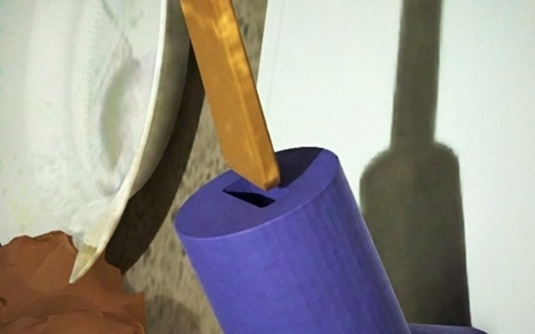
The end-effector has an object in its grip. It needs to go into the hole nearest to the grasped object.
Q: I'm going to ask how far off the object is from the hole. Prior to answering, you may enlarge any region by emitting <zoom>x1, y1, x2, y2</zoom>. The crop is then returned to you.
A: <zoom>150, 0, 420, 270</zoom>
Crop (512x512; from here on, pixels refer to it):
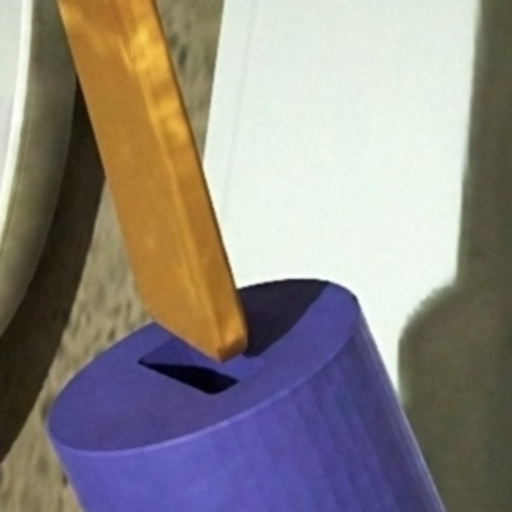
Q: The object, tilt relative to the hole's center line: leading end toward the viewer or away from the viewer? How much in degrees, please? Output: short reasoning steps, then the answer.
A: If it were straight, the object would be seen about 69° from end-on
It's seen about 60° from end-on
Its back end leans 69 - 60 = 9° toward the viewer, so its leading end points away from the viewer
=> 9° away
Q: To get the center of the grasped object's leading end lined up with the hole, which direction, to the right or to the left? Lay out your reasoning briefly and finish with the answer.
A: Leading end at (199, 335), hole at (200, 362)
Gap along the axis ≈ 4.5 mm
Pushed straight in, it lands at (210, 361)
Its miss has a component of 9.7 px to the right
Scale that way ≈ 6.75 px/mm
Offset = 9.7 / 6.75 = 1.4 mm
=> left
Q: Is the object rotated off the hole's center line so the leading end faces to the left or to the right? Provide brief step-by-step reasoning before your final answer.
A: Leading end at (199, 335)
50 mm back along its center line: (113, 35)
If it were straight, that would be at (67, 33)
The difference has a component of 41.6 px to the right
At about 7.11 px/mm, that's 41.6 / 7.11 = 5.9 mm
Its back end leans asin(5.9 / 50) = 7° that way, so its leading end points to the left
=> left
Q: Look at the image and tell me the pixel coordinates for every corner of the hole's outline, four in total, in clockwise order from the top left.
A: (133, 361), (187, 329), (271, 362), (214, 396)
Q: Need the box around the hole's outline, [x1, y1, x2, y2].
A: [133, 329, 271, 396]
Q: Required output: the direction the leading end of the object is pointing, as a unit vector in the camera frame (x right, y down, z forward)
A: [0.23, 0.84, 0.49]
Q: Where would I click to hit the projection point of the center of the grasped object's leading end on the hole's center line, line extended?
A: (189, 336)
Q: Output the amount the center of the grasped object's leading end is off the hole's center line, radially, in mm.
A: 2.0
